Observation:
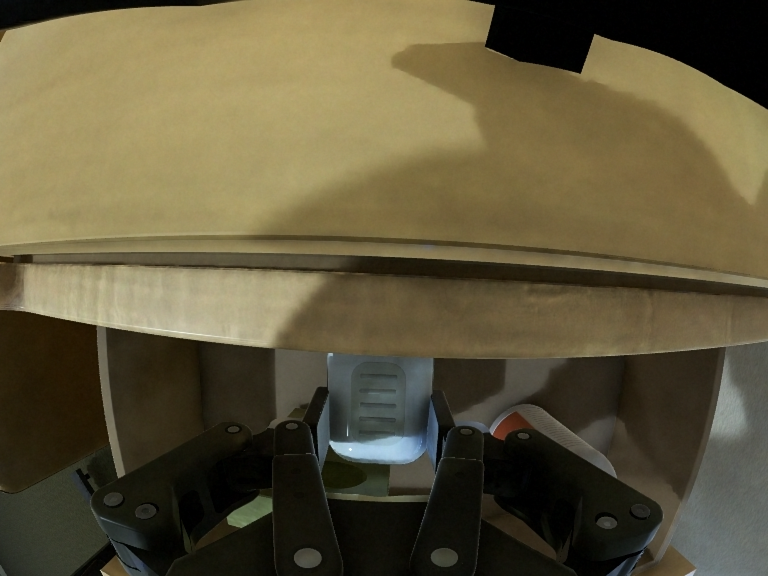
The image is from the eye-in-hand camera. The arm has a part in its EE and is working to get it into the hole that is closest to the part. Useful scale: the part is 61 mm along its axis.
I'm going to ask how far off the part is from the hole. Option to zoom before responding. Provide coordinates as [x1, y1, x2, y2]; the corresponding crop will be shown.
[230, 246, 560, 576]
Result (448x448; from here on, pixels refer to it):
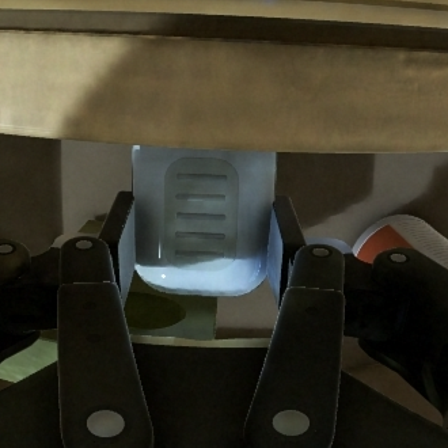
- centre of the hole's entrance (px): (113, 306)
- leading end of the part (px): (200, 293)
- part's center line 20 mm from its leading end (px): (202, 238)
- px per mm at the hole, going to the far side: 1.5
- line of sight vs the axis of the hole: 59°
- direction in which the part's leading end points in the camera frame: [-0.03, 1.00, -0.08]
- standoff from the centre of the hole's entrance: 3.8 mm
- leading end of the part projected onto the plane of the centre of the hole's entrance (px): (200, 303)
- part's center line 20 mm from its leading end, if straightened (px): (203, 240)

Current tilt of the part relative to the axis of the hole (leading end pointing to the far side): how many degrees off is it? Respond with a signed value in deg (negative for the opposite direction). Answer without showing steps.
-4

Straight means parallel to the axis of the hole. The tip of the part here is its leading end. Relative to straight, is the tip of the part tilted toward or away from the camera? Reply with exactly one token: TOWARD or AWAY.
TOWARD

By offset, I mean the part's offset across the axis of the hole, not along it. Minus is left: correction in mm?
-28.6 mm

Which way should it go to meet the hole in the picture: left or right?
Left

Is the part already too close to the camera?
No

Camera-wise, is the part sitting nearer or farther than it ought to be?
farther

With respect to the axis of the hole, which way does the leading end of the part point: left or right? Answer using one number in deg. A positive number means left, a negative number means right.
-1
